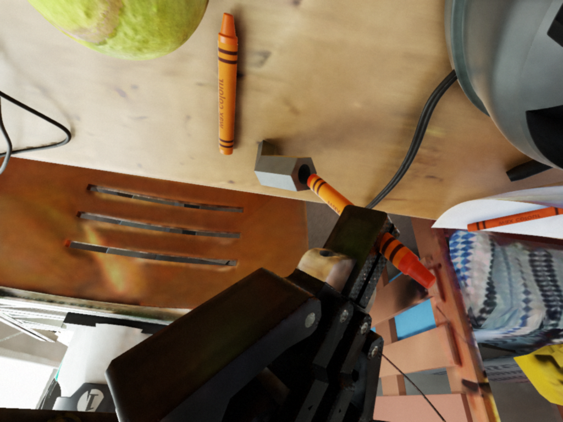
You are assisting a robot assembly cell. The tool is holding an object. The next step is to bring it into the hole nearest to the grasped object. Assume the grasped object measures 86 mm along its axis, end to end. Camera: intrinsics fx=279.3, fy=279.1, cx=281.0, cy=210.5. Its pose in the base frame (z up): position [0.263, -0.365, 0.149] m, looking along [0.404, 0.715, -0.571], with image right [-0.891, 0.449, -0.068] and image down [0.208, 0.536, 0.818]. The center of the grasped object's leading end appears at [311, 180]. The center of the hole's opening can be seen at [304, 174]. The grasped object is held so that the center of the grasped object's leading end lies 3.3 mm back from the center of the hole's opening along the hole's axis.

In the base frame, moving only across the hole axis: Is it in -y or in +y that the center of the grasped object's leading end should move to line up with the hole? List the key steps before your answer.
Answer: Move down in the image ≈ -2.7 mm, along [0.37, 0.56, 0.74]
Move away from the camera ≈ -3.4 mm, along [-0.38, 0.82, -0.43]
y: -2.7 × 0.56 + -3.4 × 0.82 = -4.3 mm
Final answer: -y

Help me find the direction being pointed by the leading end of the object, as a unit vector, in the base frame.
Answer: [0.57, 0.09, -0.82]

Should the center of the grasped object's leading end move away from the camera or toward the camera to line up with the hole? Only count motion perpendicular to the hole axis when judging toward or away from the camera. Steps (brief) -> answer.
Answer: Leading end at [311, 180], hole at [304, 174]
Gap along the axis ≈ 3.3 mm
Pushed straight in, it lands at [307, 179]
Its miss has a component of 3.9 px away from the camera
Scale that way ≈ 1.16 px/mm
Offset = 3.9 / 1.16 = 3.4 mm
Final answer: toward

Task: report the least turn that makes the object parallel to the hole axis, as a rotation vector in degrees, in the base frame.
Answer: [3, -24, 0]

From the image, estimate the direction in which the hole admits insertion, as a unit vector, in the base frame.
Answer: [0.85, 0.12, -0.52]

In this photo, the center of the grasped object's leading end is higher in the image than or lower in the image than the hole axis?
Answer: lower

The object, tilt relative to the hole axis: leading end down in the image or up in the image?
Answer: up

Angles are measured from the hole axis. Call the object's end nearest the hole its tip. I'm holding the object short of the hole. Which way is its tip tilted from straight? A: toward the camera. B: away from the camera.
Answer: B

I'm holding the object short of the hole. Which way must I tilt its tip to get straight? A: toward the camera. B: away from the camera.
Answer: A

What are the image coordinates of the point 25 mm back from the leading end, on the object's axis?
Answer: [335, 200]

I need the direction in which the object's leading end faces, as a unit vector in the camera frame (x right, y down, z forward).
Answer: [-0.41, -0.51, 0.76]

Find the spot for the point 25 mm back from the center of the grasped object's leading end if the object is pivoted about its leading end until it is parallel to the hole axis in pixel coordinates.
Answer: [347, 185]
